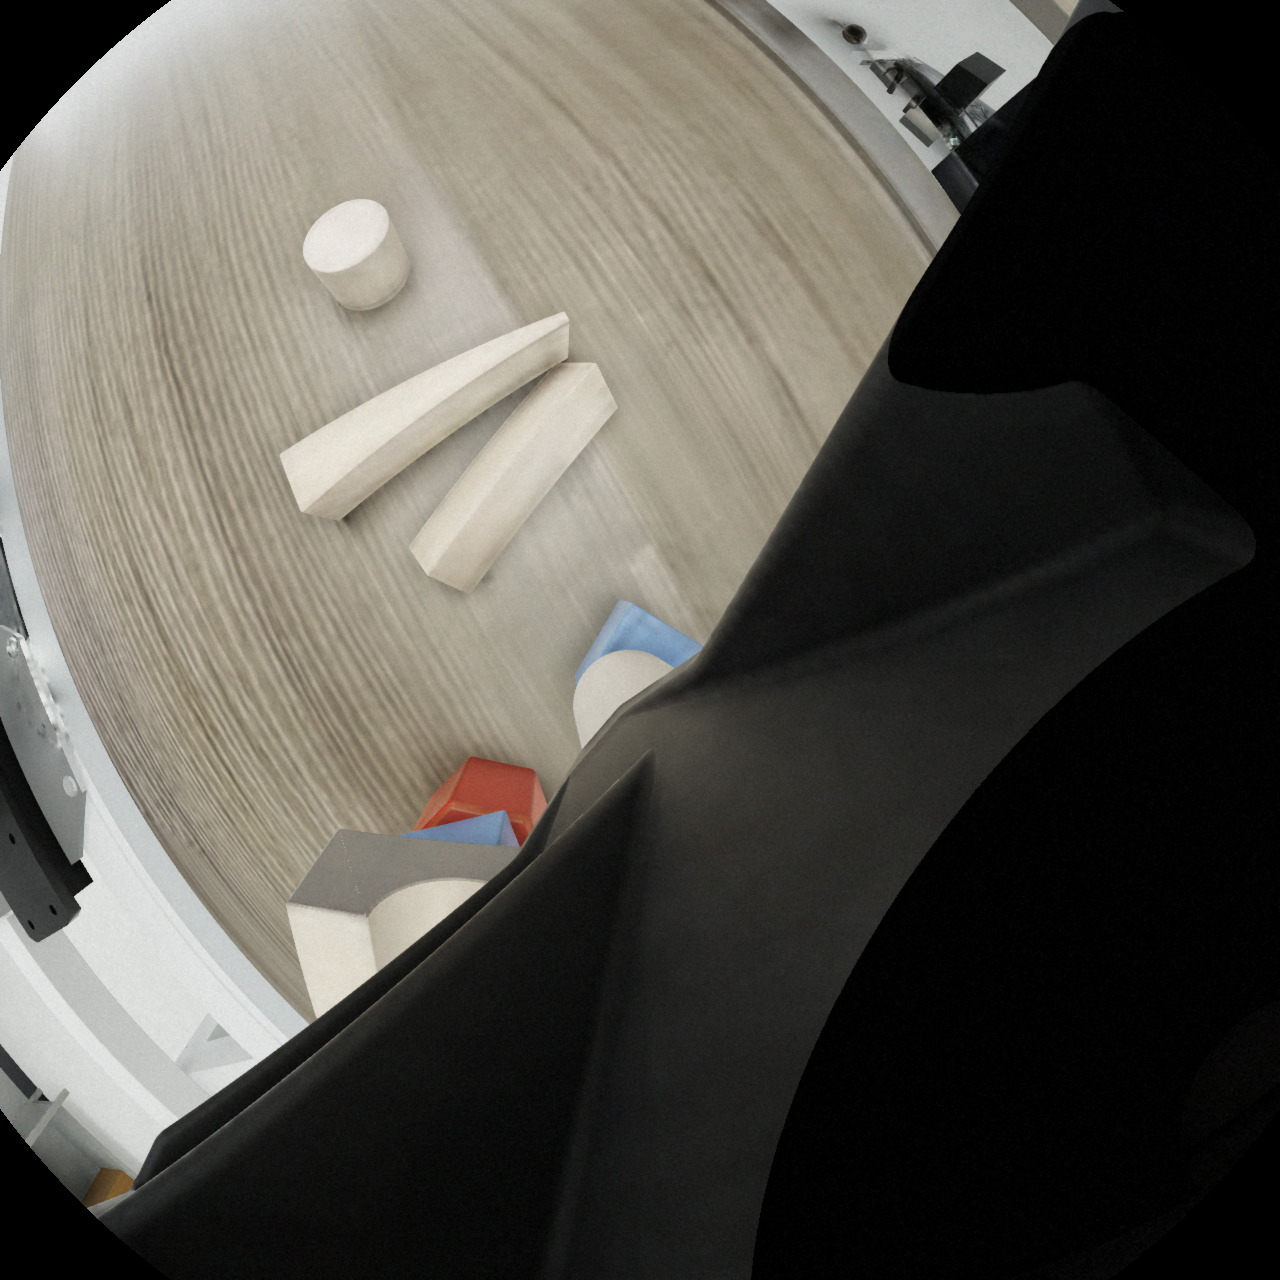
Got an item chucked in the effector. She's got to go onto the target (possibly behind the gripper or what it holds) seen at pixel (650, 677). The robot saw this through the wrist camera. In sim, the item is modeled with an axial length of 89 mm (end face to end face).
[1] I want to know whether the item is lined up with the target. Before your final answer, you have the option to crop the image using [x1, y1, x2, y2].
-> [420, 490, 790, 860]
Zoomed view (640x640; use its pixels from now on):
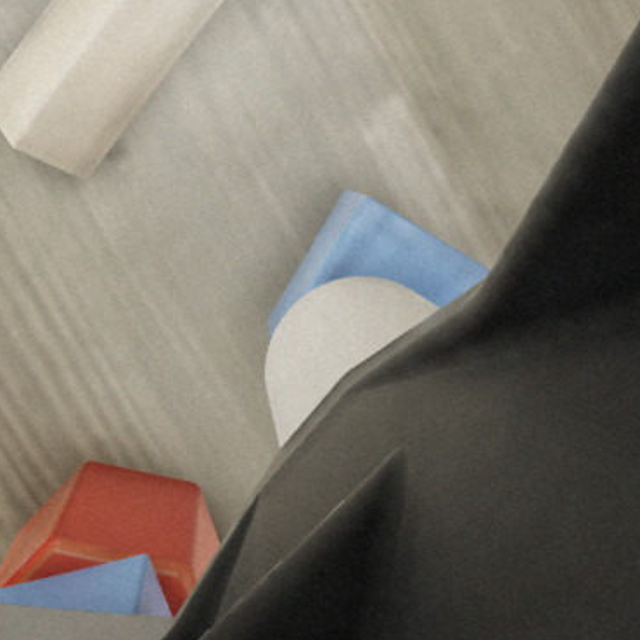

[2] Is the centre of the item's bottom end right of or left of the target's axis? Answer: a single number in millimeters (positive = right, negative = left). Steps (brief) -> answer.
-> Leading end at (360,370), target at (399,323)
Gap along the axis ≈ 2.1 mm
Pushed straight on, it lands at (359,367)
Its miss has a component of 40.5 px left
Scale that way ≈ 6.43 px/mm
Offset = 40.5 / 6.43 = 6.3 mm
So: -6.3

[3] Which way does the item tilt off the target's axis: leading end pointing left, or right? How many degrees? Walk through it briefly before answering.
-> Leading end at (360,370)
10 mm back along its center line: (371,385)
If it were straight, that would be at (369,387)
The difference has a component of 1.8 px right
At about 6.99 px/mm, that's 1.8 / 6.99 = 0.3 mm
Its rear end leans asin(0.3 / 10) = 2° that way, so its leading end points left
So: left, 2°

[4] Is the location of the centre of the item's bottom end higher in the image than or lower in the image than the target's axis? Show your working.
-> Leading end at (360,370), target at (399,323)
Gap along the axis ≈ 2.1 mm
Pushed straight on, it lands at (359,367)
Its miss has a component of 43.1 px down in the image
Scale that way ≈ 6.35 px/mm
Offset = 43.1 / 6.35 = 6.8 mm
So: lower

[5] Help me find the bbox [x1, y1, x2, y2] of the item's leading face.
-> [265, 276, 452, 461]

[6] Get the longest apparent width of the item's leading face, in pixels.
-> 191 px

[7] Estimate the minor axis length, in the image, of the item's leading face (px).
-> 183 px

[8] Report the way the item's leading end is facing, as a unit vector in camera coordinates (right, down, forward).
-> [-0.17, -0.10, 0.98]
